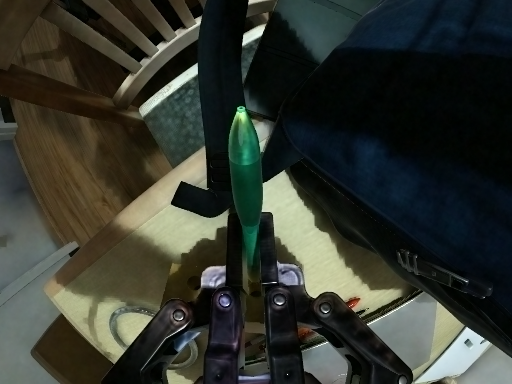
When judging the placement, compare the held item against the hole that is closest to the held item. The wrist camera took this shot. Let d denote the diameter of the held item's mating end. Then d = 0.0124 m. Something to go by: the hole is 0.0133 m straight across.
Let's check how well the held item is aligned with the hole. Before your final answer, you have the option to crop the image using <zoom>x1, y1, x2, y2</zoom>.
<zoom>210, 220, 310, 320</zoom>
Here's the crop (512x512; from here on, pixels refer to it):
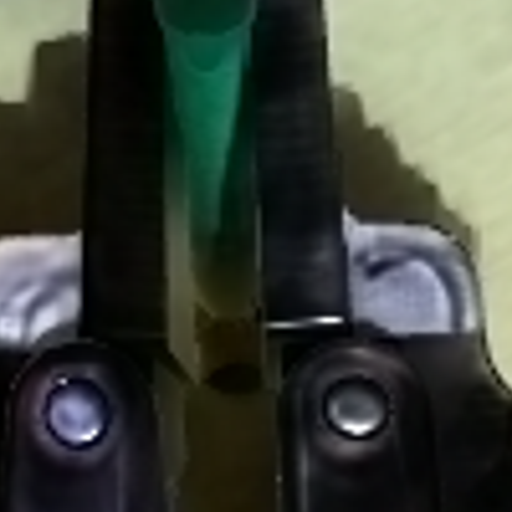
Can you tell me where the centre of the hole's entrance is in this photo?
[237, 355]
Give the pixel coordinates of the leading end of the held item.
[233, 305]
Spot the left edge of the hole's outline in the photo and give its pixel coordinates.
[194, 356]
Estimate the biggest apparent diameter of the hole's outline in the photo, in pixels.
87 px
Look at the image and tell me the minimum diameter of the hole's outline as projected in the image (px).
78 px
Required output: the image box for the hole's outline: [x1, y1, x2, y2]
[194, 316, 281, 394]
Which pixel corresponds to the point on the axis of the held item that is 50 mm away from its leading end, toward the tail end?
[220, 166]
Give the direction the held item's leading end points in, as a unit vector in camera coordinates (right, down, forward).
[0.03, 0.65, 0.76]
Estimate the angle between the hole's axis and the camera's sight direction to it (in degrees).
21°
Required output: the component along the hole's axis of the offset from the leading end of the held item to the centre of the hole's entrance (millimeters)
4 mm
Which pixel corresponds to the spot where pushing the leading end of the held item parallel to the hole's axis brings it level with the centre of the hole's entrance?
[233, 314]
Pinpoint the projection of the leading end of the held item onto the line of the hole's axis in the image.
[237, 346]
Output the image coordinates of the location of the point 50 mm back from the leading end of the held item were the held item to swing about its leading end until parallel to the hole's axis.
[226, 139]
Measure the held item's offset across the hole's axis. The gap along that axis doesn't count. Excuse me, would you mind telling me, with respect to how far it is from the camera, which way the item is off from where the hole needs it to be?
Too far from the camera
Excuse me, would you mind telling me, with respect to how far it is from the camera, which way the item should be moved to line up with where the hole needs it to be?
Nearer the camera
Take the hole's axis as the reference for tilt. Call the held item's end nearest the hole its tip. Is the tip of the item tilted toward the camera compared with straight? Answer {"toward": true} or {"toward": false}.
{"toward": false}
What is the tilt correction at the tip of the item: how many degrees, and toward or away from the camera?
4° toward the camera
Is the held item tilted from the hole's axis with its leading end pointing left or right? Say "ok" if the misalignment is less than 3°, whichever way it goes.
ok
